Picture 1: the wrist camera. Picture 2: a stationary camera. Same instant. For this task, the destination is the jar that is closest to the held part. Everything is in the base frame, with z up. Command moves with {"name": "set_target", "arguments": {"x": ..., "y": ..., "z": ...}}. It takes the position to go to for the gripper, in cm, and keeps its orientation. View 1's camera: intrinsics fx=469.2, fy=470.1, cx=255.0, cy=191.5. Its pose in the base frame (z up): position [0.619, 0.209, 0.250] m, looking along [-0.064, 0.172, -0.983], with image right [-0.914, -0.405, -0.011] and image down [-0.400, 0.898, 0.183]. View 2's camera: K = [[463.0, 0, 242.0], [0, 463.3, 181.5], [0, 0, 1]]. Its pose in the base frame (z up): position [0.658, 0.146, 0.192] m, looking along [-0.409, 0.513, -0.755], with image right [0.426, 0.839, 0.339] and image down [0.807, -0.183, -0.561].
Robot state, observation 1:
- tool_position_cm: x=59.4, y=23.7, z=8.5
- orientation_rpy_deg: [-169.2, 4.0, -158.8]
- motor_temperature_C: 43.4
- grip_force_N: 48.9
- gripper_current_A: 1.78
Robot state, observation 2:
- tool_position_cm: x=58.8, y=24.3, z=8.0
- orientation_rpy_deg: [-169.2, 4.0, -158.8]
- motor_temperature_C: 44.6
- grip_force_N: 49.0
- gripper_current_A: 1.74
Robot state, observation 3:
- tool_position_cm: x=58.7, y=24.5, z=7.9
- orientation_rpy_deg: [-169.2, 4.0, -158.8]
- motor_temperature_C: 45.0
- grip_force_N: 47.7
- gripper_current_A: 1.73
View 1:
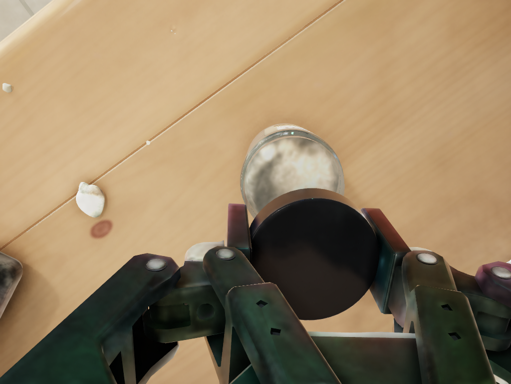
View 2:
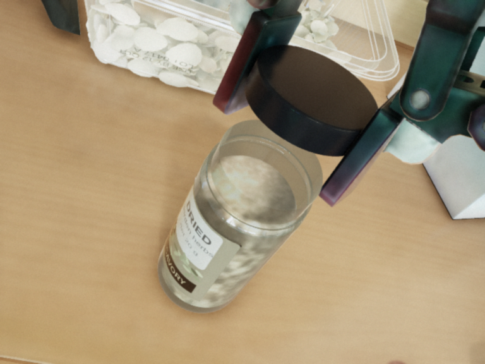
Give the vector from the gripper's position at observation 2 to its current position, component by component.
x=-0.1, y=0.2, z=-0.1
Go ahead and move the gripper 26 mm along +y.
{"name": "set_target", "arguments": {"x": 58.7, "y": 27.1, "z": 7.9}}
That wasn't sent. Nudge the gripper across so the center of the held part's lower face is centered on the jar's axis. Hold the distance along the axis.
{"name": "set_target", "arguments": {"x": 59.9, "y": 22.9, "z": 7.9}}
